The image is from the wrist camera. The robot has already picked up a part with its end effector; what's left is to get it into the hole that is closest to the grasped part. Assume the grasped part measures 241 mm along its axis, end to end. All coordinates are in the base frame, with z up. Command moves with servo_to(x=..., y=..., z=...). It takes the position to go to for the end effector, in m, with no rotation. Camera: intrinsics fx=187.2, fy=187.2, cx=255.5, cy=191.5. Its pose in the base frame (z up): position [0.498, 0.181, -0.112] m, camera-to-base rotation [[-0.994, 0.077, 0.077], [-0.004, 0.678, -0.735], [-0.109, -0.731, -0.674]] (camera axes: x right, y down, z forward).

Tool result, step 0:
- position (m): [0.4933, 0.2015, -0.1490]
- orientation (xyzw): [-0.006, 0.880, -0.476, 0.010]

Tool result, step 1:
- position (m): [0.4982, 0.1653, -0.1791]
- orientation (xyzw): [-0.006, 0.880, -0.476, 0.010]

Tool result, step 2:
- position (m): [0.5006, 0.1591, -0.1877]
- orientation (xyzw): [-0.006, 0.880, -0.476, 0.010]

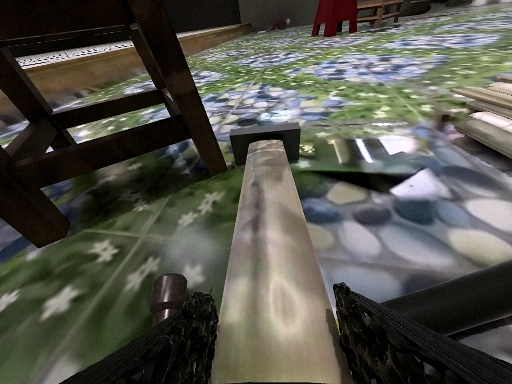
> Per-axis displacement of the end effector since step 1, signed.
[0.0024, -0.0062, -0.0086]
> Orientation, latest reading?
[-0.006, 0.880, -0.476, 0.010]
